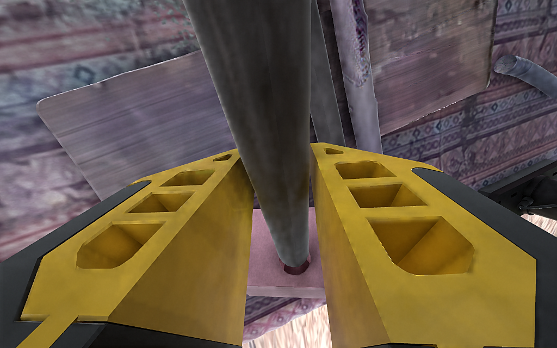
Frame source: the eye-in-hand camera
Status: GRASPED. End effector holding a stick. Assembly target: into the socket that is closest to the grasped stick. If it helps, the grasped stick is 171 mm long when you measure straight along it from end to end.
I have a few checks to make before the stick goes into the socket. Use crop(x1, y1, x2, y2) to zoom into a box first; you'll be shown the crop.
crop(220, 150, 370, 300)
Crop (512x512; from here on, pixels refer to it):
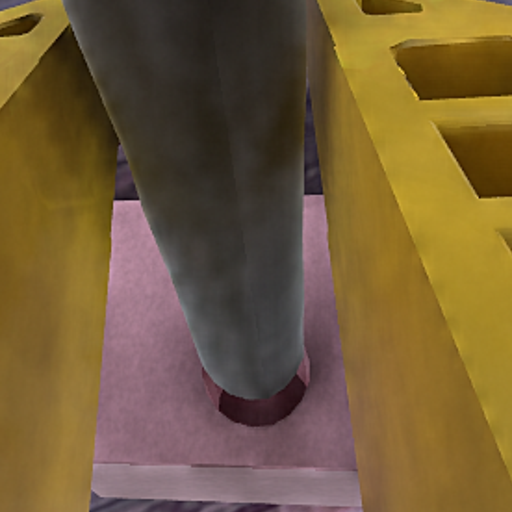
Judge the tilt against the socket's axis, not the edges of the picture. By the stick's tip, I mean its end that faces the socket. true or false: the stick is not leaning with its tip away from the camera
false
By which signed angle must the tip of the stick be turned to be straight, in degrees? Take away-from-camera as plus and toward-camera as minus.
-3°
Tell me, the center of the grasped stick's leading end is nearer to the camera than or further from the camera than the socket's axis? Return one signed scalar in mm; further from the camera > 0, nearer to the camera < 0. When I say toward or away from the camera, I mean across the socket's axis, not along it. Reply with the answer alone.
1.7
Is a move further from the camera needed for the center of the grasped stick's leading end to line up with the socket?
no
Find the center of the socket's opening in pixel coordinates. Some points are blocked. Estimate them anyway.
(255,368)
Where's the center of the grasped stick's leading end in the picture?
(251,343)
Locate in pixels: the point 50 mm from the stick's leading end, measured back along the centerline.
(232,237)
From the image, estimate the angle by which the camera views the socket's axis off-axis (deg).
19°
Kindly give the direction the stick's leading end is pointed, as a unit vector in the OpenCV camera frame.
[0.12, 0.63, 0.77]
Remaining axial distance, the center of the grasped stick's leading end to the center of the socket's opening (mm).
9.3 mm
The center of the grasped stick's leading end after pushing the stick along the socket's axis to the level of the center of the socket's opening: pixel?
(254,359)
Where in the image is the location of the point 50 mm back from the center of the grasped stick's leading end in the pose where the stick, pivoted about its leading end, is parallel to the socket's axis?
(221,222)
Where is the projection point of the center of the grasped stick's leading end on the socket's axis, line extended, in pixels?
(251,352)
